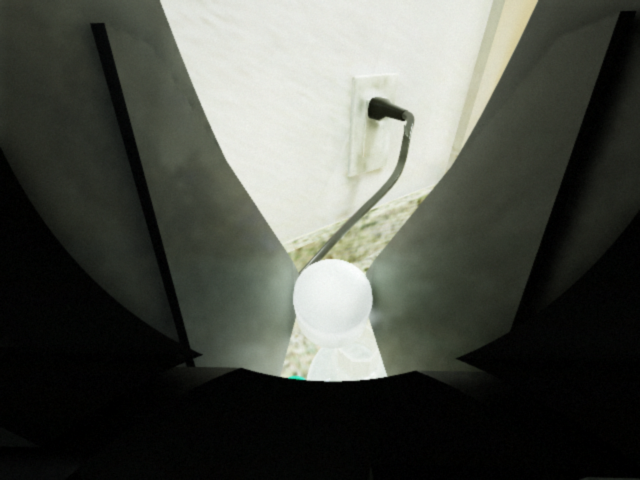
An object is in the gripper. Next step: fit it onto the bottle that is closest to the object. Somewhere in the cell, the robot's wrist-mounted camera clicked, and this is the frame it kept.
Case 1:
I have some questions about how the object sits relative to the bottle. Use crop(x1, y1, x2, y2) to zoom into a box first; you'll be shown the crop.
crop(200, 190, 440, 430)
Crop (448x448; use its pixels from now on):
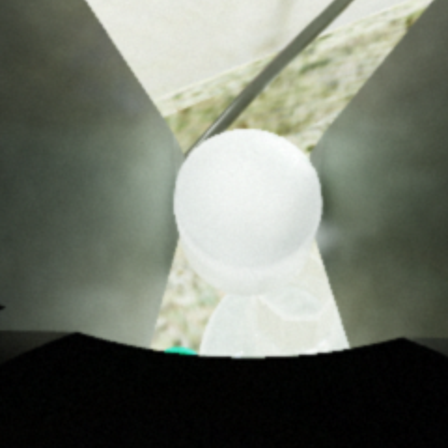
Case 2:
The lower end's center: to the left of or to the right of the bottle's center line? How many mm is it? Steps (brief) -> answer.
Lower end at [246, 226], bottle at [295, 282]
Gap along the axis ≈ 37.4 mm
Pushed straight on, it lands at [244, 317]
Its miss has a component of 48.3 px to the left
Scale that way ≈ 3.68 px/mm
Offset = 48.3 / 3.68 = 13.1 mm
Answer: Left, 13.1 mm
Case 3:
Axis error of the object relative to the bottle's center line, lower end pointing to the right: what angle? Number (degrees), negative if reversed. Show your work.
Lower end at [246, 226]
10 mm back along its center line: [246, 209]
If it were straight, that would be at [246, 195]
The difference has a component of 2.0 px to the right
At about 4.89 px/mm, that's 2.0 / 4.89 = 0.4 mm
Its top leans asin(0.4 / 10) = 2° that way, so its lower end points to the left
Answer: -2
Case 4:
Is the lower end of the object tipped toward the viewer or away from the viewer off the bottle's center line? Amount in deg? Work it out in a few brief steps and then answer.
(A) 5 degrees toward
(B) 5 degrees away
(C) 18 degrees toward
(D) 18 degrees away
If it were straight, the object would be seen about 38° from end-on
It's seen about 20° from end-on
Its top leans 38 - 20 = 18° toward the viewer, so its lower end points away from the viewer
Answer: D
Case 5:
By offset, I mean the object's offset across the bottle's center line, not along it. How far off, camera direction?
12.1 mm too close to the camera.
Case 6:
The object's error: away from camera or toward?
Toward the camera.
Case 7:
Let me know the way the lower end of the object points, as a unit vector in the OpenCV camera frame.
[0.02, 0.59, 0.81]
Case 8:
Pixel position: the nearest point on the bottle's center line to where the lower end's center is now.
[306, 191]
